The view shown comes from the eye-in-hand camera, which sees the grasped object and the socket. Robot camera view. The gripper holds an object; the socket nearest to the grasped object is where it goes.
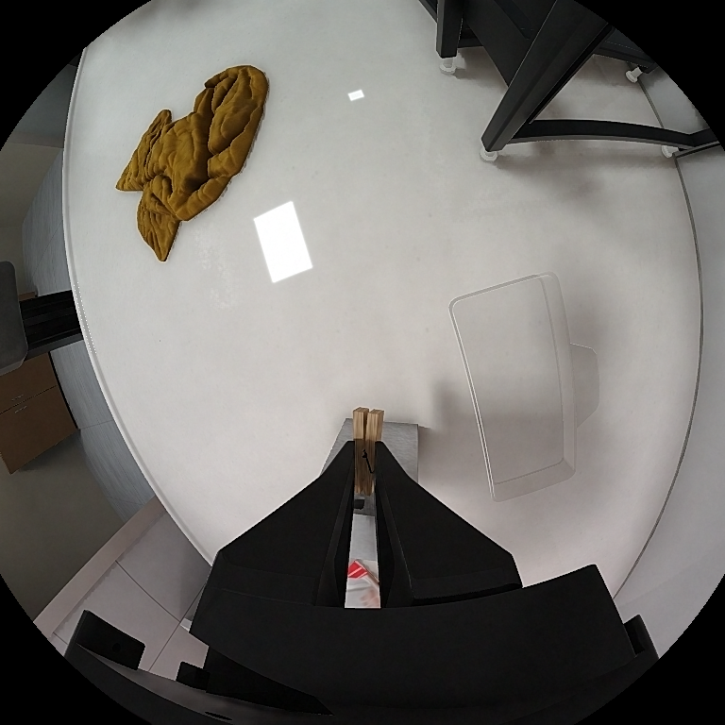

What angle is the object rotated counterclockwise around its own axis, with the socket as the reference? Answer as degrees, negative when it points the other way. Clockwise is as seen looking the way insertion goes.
-13.7

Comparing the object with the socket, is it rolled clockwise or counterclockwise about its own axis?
clockwise

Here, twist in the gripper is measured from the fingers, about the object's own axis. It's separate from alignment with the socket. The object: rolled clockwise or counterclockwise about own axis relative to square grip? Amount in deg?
clockwise, 22.5°

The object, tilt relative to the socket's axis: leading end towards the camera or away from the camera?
towards

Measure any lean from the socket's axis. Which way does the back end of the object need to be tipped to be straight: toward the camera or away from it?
The back end needs to be tipped toward the camera.

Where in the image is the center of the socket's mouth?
(353, 501)

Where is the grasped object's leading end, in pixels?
(365, 491)

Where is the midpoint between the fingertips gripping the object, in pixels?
(364, 452)

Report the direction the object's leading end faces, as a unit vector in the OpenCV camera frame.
[-0.04, 0.99, 0.11]

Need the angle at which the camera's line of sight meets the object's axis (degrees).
58.4°

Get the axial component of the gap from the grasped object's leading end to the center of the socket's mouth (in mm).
7 mm

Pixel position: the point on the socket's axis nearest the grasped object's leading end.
(353, 491)

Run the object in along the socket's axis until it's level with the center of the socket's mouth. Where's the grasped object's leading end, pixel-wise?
(364, 501)
